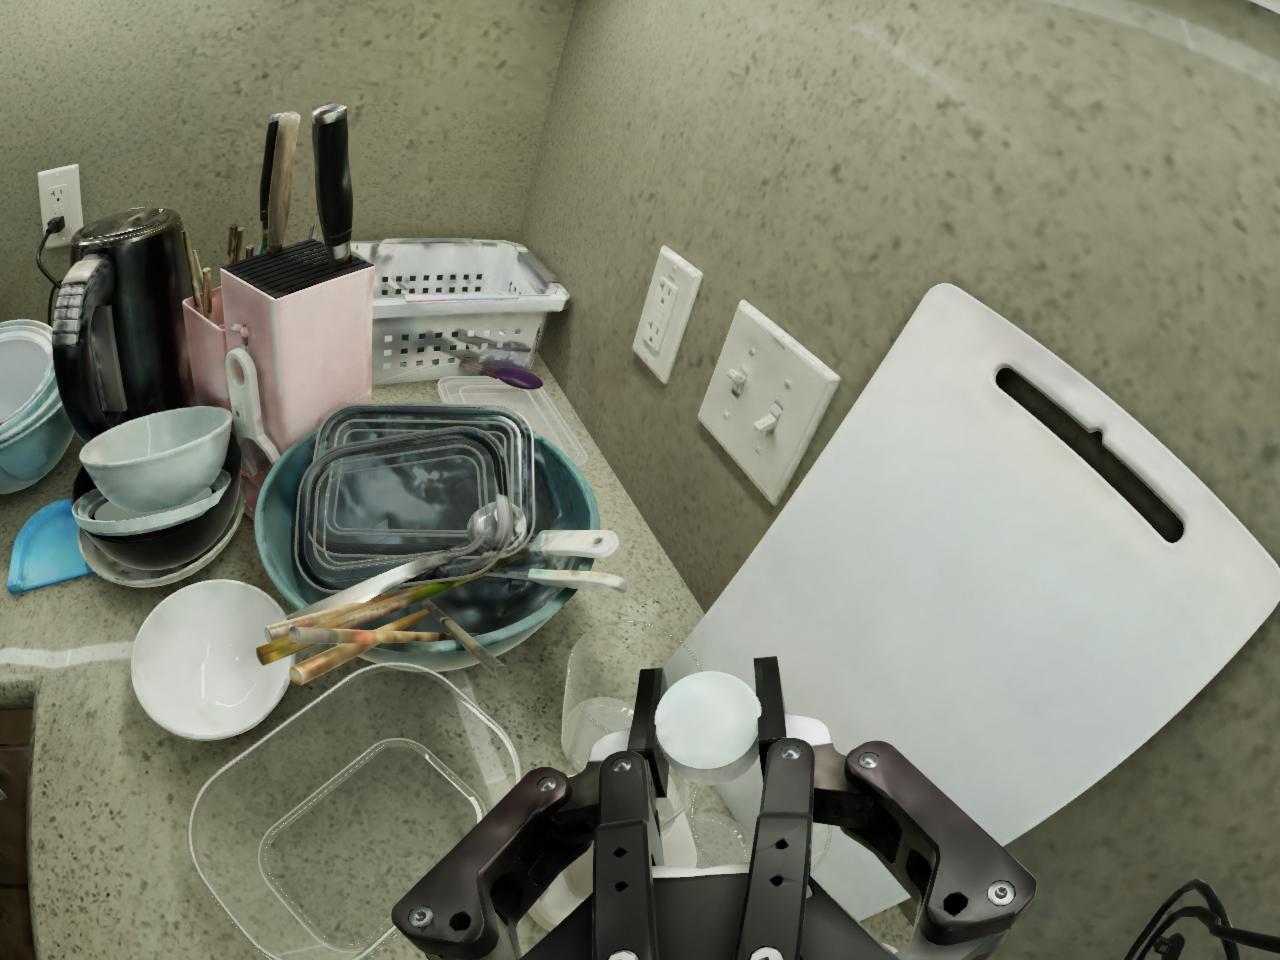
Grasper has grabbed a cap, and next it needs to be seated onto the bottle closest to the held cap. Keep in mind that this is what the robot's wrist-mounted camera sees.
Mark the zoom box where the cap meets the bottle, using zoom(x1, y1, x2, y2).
zoom(600, 670, 810, 880)
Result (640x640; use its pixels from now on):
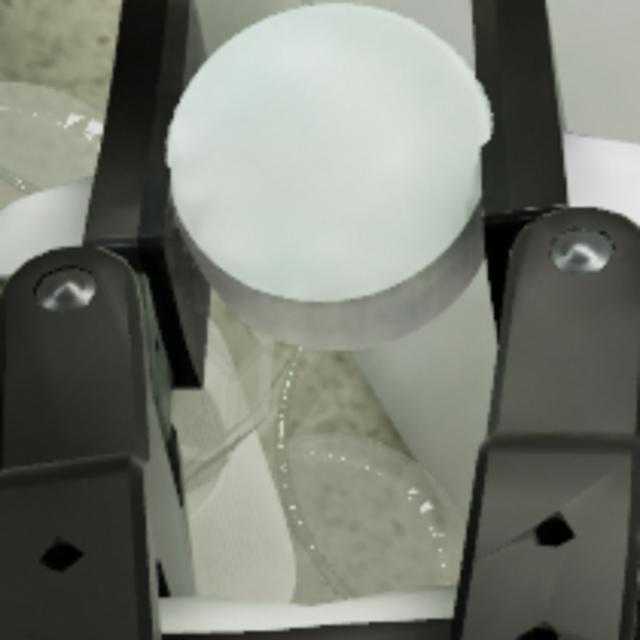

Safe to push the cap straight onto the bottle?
Not yet. Tilt the cap's back end 26° right and 7° up in the image, pivoting on its bottom. Move the cap 6.2 mm left and 2.8 mm down in the image. Then push it straight on.

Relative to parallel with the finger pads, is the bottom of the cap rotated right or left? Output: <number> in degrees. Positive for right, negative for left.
0

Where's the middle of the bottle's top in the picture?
(173, 360)

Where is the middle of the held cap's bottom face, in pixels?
(343, 205)

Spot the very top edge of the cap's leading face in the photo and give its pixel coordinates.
(331, 66)

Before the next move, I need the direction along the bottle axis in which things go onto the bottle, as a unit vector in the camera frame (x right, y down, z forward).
[-0.25, 0.76, 0.60]

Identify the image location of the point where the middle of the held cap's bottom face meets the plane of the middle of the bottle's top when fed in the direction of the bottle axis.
(225, 342)
